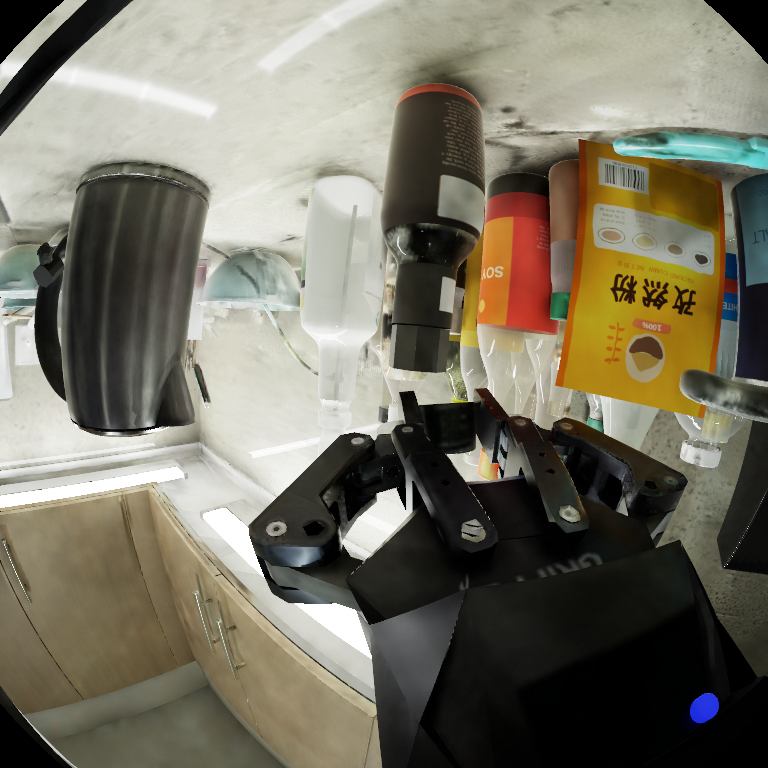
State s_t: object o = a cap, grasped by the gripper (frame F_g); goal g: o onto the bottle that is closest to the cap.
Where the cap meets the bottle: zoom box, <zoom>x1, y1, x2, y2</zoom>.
<zoom>360, 320, 540, 500</zoom>
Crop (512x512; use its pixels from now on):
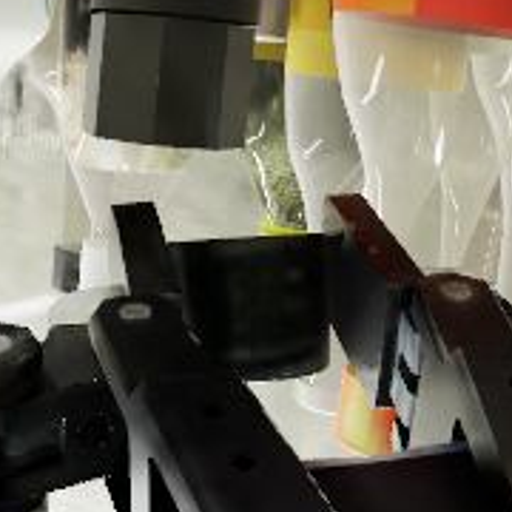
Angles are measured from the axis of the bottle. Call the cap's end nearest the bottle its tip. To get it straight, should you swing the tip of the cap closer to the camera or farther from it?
closer
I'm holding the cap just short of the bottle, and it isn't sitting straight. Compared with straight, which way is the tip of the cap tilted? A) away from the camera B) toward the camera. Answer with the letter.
A
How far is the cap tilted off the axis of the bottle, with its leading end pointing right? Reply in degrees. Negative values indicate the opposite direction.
-10
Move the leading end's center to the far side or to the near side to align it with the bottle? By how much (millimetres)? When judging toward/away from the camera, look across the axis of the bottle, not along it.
Hard to tell from this view: probably between 6 mm to the near side and 15 mm to the far side. I'd look again from closer, or from another side.
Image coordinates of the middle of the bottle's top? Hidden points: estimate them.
(162, 139)
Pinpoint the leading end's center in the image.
(233, 238)
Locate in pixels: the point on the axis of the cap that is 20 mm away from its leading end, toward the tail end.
(239, 349)
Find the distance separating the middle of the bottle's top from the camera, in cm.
17.1 cm
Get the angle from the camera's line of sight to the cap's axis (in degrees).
89 degrees
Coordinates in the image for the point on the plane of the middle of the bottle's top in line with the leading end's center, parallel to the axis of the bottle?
(243, 146)
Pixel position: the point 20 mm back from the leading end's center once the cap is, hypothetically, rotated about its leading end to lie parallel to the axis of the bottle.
(220, 345)
